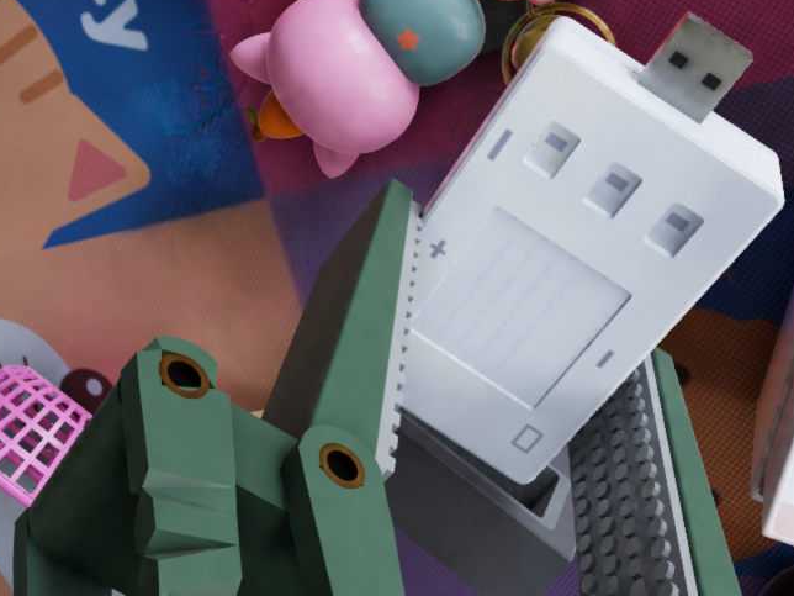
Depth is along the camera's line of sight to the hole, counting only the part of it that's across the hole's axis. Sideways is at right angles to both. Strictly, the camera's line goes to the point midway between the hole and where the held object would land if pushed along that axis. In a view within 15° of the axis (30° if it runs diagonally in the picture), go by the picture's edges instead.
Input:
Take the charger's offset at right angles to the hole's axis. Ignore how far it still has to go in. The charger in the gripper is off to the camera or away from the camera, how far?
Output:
To the camera, 23.7 mm.
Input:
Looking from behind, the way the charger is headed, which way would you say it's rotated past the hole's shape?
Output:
Counterclockwise.
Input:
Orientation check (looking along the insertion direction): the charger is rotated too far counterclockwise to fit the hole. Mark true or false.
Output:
True
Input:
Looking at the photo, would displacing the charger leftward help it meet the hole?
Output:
No
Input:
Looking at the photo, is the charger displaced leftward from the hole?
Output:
Yes
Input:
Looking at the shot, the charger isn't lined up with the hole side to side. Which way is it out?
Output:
Left
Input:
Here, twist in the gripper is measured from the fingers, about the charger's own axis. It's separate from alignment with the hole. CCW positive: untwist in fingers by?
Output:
+11.0°
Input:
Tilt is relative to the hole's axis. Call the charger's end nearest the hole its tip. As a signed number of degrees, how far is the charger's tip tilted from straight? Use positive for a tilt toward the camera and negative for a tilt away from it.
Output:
-4.6°
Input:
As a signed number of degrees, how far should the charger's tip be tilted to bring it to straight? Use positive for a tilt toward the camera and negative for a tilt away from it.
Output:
+4.6°
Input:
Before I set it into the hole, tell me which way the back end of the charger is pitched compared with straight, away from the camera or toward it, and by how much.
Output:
Toward the camera by 4.6°
